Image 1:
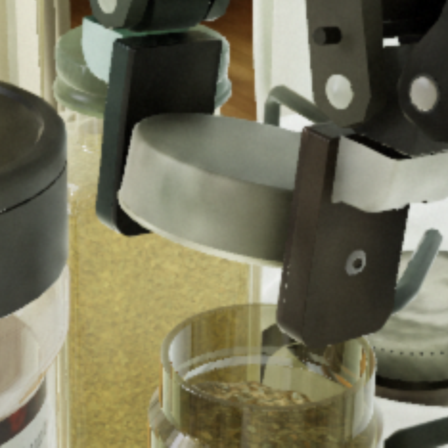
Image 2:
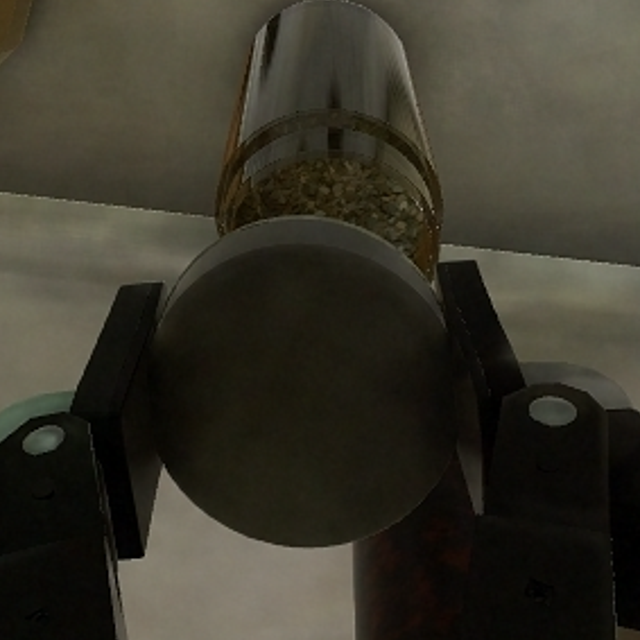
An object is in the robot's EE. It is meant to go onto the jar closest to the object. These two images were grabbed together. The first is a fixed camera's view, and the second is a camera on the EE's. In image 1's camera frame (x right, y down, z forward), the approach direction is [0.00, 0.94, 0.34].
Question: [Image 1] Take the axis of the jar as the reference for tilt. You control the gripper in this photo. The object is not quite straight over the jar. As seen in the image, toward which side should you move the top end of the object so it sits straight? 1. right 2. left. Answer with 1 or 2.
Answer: 2
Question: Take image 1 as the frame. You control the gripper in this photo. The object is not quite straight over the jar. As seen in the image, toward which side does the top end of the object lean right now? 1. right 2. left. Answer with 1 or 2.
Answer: 1
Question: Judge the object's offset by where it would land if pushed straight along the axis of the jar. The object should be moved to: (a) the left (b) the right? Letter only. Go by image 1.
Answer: b
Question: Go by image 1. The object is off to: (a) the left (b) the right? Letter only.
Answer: a
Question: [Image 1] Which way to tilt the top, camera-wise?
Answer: Toward the camera.
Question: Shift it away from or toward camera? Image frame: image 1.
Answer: Toward
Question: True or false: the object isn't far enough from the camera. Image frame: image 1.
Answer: False
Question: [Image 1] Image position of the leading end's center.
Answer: (242, 222)
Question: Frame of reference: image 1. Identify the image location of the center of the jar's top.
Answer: (267, 352)
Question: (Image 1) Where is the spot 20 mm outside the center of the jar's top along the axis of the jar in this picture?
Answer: (270, 253)
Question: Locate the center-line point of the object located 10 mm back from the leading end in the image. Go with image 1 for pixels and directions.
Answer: (254, 169)
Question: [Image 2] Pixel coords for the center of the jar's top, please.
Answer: (328, 250)
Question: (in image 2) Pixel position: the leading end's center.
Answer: (302, 357)
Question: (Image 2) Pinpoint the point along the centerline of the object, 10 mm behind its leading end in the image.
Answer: (301, 389)
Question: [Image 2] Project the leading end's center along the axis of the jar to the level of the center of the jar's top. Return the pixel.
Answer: (305, 265)
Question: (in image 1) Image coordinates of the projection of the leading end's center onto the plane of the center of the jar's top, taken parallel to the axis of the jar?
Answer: (239, 348)
